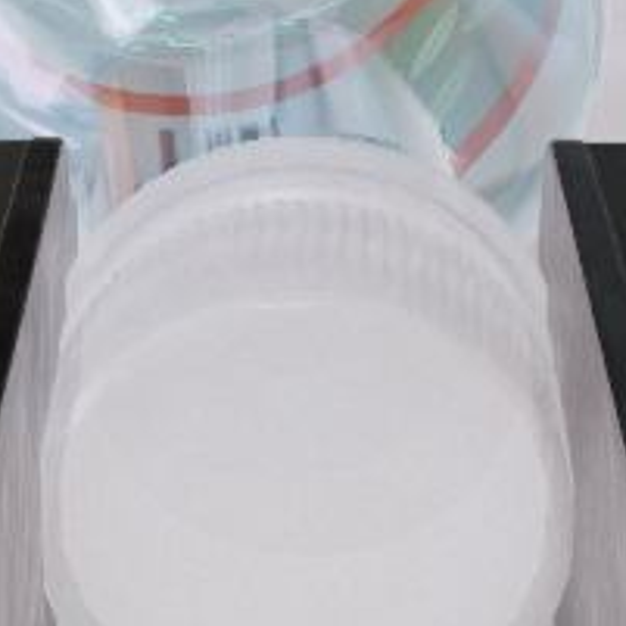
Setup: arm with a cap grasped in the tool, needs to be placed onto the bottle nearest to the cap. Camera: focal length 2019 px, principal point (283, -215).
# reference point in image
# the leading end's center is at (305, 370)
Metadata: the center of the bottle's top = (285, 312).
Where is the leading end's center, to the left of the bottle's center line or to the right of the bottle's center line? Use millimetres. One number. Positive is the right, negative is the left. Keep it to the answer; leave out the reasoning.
0.5
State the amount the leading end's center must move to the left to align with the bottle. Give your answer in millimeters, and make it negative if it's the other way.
0.5
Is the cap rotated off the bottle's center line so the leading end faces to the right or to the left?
Right
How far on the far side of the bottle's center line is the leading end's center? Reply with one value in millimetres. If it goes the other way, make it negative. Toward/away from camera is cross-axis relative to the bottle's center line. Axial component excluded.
-1.5
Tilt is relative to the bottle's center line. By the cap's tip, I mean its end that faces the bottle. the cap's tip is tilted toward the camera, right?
no
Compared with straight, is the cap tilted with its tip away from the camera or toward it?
It's tilted with its tip away from the camera.
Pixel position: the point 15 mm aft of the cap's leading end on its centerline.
(302, 541)
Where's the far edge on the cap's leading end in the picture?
(346, 588)
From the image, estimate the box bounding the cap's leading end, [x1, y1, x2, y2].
[49, 135, 561, 589]
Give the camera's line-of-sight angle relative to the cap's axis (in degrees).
31.8 degrees
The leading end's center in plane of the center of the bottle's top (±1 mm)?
No
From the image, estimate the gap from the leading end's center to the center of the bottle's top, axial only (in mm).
8.6 mm
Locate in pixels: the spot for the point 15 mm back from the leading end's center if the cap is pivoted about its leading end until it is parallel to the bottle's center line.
(339, 543)
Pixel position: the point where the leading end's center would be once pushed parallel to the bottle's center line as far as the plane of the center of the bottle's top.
(289, 289)
